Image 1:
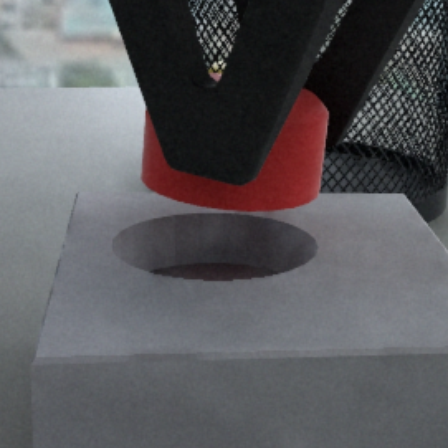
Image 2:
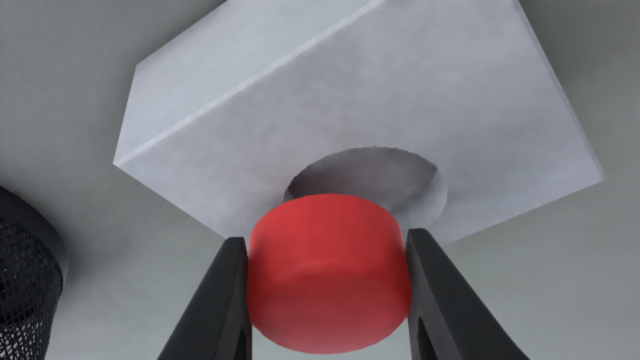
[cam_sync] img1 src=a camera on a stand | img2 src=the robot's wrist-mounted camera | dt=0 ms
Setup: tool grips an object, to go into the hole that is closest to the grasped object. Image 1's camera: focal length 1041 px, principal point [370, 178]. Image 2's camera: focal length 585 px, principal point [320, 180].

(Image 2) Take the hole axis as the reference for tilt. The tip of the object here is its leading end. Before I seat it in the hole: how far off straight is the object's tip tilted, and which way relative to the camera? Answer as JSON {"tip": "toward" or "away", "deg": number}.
{"tip": "away", "deg": 3.9}
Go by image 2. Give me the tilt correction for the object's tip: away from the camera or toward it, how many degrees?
Toward the camera, 3.9°
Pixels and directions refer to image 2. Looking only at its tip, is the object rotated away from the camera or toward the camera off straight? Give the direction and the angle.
Away from the camera, 3.9°
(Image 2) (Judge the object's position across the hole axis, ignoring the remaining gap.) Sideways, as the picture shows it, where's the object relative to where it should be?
Too far left
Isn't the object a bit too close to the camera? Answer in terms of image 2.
No
